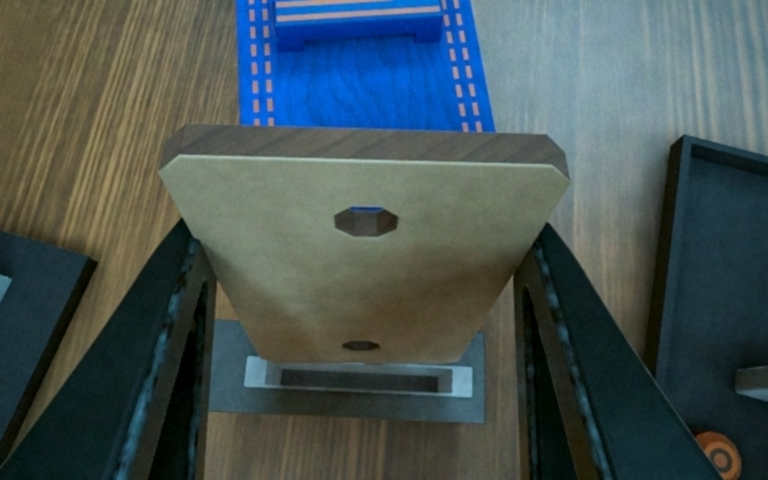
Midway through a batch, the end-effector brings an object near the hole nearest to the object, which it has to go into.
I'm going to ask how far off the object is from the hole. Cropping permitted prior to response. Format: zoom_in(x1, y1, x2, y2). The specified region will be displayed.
zoom_in(170, 20, 630, 480)
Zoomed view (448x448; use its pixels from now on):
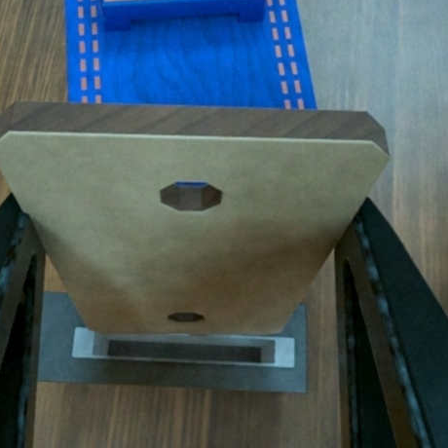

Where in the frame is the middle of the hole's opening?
(184, 347)

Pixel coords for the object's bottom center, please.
(185, 325)

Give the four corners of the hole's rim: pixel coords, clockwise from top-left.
(94, 330), (275, 339), (275, 363), (92, 355)

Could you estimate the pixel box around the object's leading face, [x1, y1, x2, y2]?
[98, 314, 271, 335]

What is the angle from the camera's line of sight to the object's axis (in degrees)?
16

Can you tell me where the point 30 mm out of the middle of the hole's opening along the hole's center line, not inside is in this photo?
(184, 339)

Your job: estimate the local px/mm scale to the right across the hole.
3.0

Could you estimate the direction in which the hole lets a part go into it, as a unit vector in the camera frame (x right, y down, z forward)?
[-0.04, 0.31, 0.95]

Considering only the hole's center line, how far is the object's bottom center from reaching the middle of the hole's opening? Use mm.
Hard to tell from nearly end-on: probably 8 to 27 mm. A side view would help.

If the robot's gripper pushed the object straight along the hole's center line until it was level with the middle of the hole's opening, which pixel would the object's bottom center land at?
(185, 329)

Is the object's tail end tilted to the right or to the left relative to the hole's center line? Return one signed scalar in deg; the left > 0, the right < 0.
0

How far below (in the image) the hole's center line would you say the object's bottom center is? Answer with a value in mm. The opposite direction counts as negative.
-6

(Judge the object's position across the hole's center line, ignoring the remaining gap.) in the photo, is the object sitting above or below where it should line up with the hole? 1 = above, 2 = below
1

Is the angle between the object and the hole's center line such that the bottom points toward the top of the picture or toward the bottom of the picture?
Down

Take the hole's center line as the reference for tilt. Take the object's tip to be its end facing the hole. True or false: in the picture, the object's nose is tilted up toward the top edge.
False

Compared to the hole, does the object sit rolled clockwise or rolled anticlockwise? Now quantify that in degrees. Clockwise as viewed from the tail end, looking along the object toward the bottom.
2° anticlockwise

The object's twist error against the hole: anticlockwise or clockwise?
The twist error is anticlockwise.
